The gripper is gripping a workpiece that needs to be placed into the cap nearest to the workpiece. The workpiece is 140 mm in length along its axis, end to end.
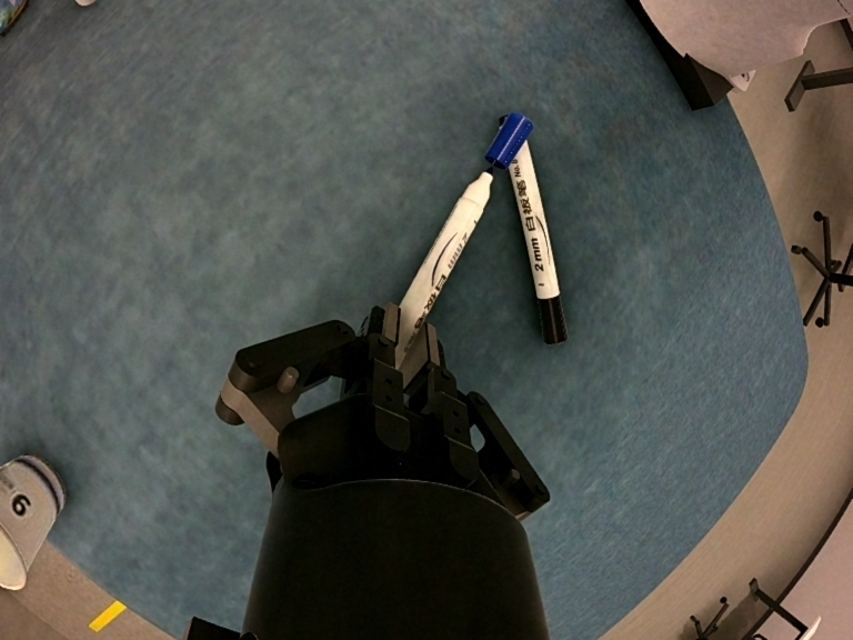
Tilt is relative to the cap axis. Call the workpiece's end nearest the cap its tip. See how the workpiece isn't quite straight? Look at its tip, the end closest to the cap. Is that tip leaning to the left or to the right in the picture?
Left

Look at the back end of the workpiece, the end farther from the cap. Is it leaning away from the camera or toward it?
Toward it

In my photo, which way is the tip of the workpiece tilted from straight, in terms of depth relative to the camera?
Away from the camera
